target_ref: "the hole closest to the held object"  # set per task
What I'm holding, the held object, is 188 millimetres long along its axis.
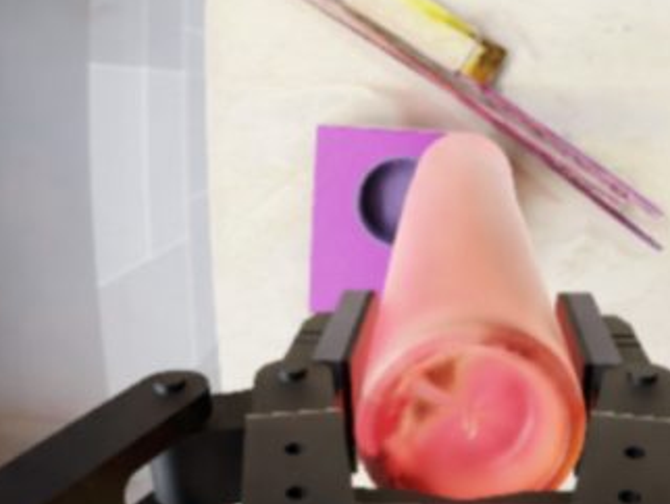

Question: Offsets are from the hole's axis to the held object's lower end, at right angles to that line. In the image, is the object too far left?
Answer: No
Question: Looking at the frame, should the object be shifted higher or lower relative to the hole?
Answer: Lower
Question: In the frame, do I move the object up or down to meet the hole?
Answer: down
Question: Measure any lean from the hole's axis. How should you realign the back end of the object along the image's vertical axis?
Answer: Tilt it up
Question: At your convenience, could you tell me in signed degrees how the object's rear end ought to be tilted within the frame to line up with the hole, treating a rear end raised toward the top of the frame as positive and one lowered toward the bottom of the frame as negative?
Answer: +5°
